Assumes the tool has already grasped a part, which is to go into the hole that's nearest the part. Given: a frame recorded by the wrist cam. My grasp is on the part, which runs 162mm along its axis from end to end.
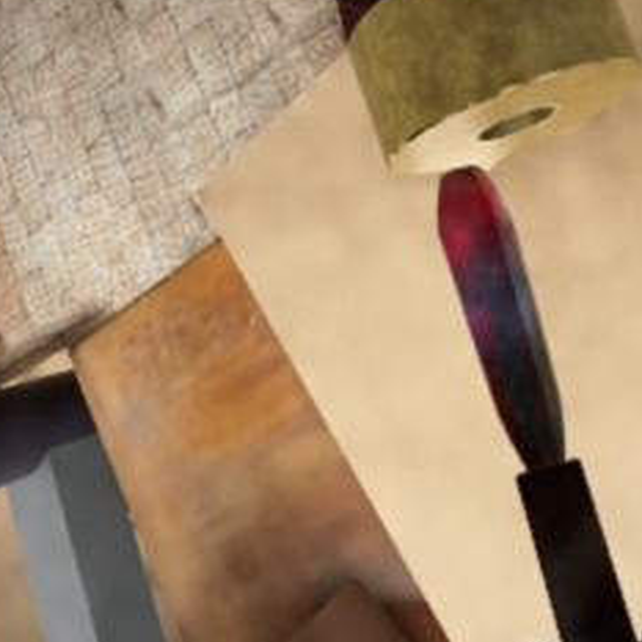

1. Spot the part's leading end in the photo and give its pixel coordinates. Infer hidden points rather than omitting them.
x=460, y=175
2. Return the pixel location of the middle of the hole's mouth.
x=516, y=124
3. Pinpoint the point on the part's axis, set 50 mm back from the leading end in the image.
x=530, y=407
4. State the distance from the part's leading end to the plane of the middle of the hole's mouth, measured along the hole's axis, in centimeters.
1.0 cm
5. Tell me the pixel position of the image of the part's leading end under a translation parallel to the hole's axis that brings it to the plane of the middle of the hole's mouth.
x=446, y=134
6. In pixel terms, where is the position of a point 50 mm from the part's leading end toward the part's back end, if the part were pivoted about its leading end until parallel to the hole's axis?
x=542, y=399
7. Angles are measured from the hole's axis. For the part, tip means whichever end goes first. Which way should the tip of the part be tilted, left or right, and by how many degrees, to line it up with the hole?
Left, 3 degrees
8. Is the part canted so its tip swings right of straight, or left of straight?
Right
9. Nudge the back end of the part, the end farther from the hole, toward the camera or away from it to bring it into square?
Away from it
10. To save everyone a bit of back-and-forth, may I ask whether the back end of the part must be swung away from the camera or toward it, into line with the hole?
Away
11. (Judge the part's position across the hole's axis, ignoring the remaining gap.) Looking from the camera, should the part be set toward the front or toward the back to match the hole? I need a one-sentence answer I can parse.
It should be set toward the back.
